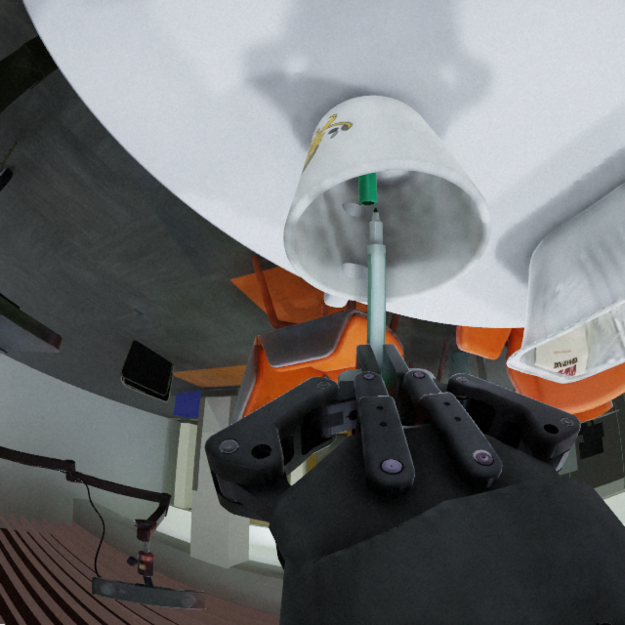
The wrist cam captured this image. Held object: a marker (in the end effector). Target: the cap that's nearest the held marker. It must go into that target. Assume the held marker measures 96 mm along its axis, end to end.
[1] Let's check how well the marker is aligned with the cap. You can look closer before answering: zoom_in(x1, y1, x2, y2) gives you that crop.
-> zoom_in(330, 180, 430, 280)
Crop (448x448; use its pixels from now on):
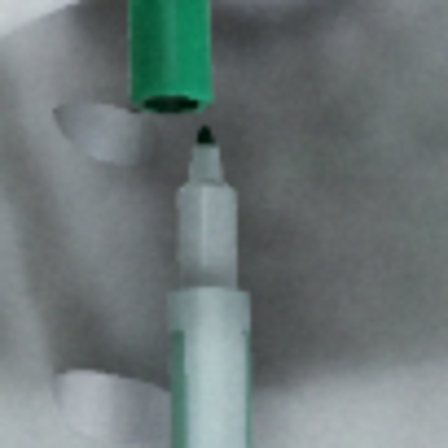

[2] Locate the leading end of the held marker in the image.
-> [204, 125]

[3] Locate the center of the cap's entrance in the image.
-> [171, 104]

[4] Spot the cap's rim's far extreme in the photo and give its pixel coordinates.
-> [172, 112]

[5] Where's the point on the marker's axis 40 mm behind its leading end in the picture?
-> [210, 445]

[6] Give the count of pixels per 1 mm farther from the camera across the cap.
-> 2.2

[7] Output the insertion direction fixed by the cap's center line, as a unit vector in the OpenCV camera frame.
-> [0.00, -1.00, -0.07]

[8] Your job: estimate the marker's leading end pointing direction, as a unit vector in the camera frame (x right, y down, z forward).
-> [0.00, -1.00, -0.06]

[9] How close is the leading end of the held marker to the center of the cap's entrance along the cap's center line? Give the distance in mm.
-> 2.3 mm

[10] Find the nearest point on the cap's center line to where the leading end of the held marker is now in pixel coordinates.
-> [171, 122]

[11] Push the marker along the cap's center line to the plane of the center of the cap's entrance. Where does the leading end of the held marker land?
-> [204, 107]

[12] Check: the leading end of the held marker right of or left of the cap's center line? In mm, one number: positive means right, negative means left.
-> 4.0
